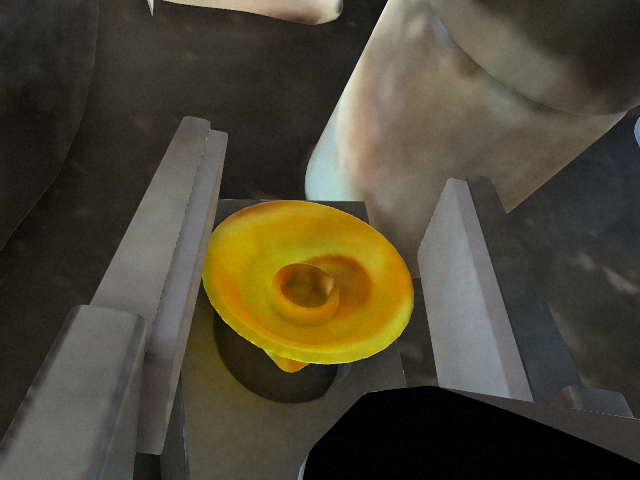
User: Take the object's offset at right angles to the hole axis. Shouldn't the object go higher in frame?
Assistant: Yes

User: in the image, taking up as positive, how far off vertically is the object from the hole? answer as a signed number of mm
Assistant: -3 mm

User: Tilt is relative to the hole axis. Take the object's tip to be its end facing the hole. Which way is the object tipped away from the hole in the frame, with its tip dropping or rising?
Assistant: dropping

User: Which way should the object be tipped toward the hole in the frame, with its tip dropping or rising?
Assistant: rising

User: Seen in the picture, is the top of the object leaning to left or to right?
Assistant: left

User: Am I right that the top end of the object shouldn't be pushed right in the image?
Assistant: No
